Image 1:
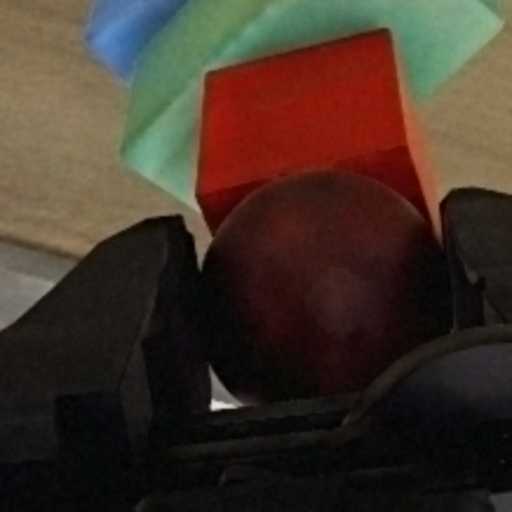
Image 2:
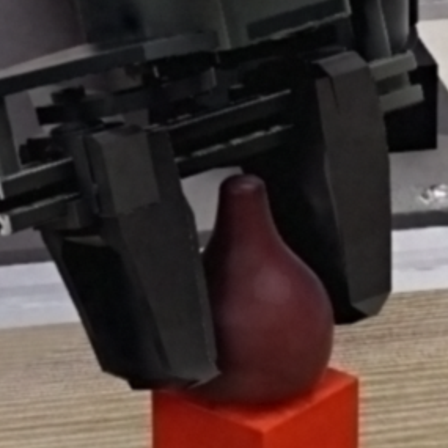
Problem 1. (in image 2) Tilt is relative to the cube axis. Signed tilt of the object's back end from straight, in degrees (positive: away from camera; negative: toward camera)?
+4°

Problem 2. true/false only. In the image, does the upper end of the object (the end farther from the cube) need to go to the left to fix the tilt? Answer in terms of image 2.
false
